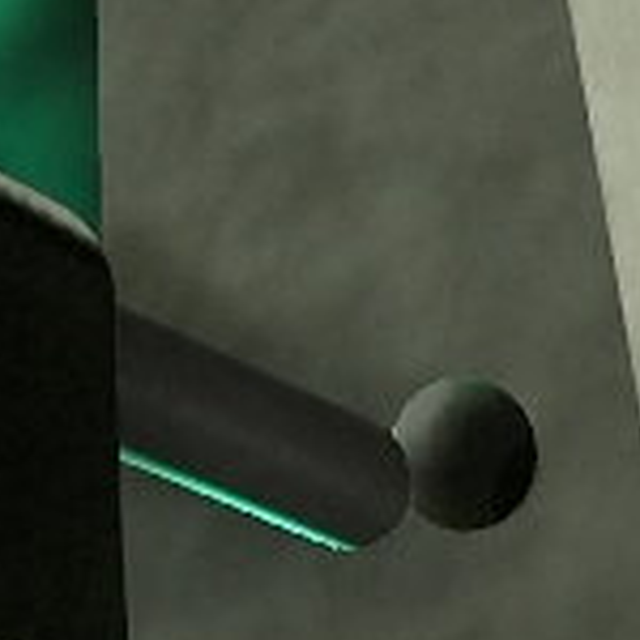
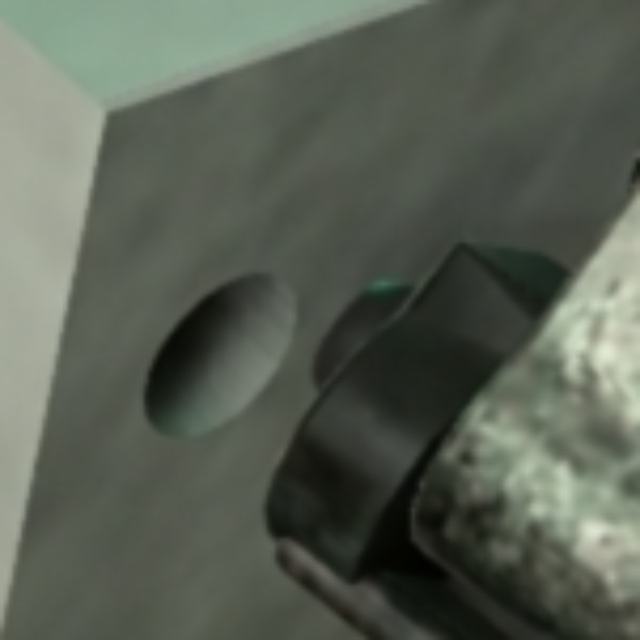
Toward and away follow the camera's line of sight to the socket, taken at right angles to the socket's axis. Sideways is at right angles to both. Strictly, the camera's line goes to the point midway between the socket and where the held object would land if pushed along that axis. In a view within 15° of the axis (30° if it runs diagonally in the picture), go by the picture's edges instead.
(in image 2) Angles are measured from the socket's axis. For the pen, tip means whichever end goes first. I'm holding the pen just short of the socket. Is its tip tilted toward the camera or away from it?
Toward the camera.

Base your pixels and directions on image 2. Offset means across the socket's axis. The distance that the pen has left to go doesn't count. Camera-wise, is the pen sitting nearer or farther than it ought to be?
farther

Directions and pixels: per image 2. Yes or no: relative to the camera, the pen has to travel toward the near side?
Yes

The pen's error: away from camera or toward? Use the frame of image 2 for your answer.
Away from the camera.

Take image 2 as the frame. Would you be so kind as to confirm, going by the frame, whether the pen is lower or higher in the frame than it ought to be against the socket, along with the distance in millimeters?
Higher, 5.6 mm

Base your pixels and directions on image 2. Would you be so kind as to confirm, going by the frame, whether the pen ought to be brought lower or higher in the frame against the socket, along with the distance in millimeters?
Lower, 5.6 mm

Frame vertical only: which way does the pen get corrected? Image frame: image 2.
Toward the bottom
